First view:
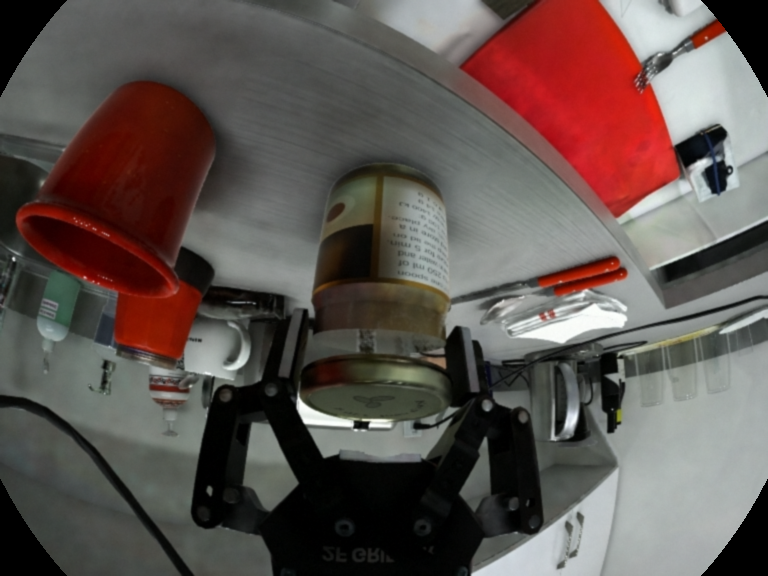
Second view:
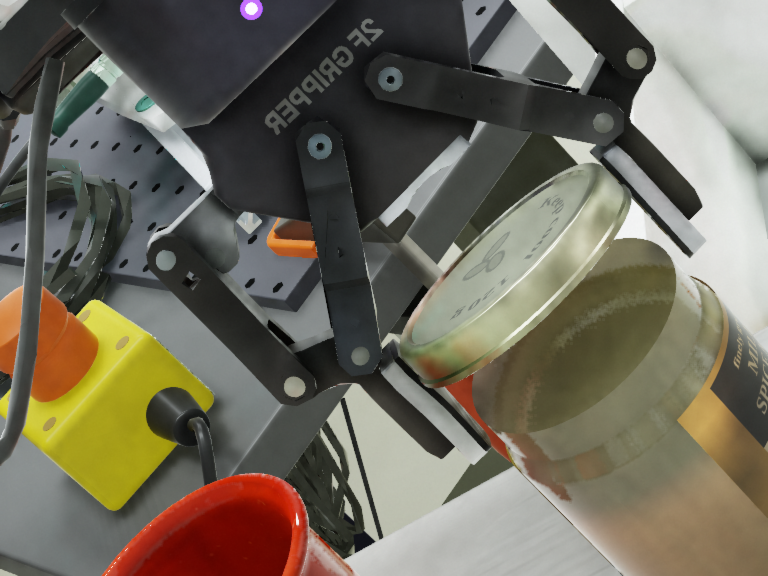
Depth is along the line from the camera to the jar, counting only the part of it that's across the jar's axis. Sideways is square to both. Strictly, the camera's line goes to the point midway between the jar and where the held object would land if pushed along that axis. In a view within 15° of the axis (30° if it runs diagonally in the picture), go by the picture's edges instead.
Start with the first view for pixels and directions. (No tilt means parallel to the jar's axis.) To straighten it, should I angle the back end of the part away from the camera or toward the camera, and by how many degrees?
Away from the camera, 17 degrees
